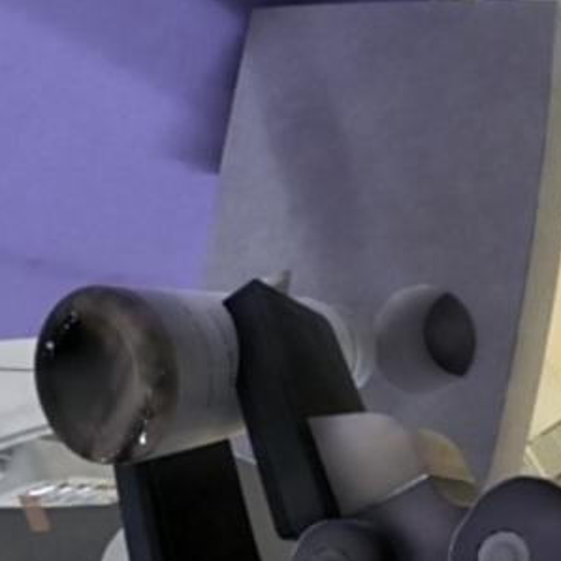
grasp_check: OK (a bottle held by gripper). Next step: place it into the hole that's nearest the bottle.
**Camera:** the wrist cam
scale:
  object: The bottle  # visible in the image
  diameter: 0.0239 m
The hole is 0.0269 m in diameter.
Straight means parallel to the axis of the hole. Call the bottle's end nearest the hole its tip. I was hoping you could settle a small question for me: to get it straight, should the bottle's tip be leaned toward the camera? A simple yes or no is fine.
Yes
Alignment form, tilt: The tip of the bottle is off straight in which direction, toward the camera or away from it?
The tip is off straight by 5° away from the camera.
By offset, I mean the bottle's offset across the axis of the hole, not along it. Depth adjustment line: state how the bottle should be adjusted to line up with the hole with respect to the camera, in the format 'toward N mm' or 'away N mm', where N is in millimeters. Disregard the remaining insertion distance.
toward 15.4 mm
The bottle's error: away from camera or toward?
Away from the camera.
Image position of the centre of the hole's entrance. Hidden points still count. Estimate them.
[422, 340]
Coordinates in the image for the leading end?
[335, 350]
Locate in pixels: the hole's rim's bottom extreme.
[430, 395]
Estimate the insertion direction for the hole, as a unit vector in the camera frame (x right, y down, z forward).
[0.49, 0.21, 0.85]
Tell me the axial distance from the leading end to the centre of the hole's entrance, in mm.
15.3 mm
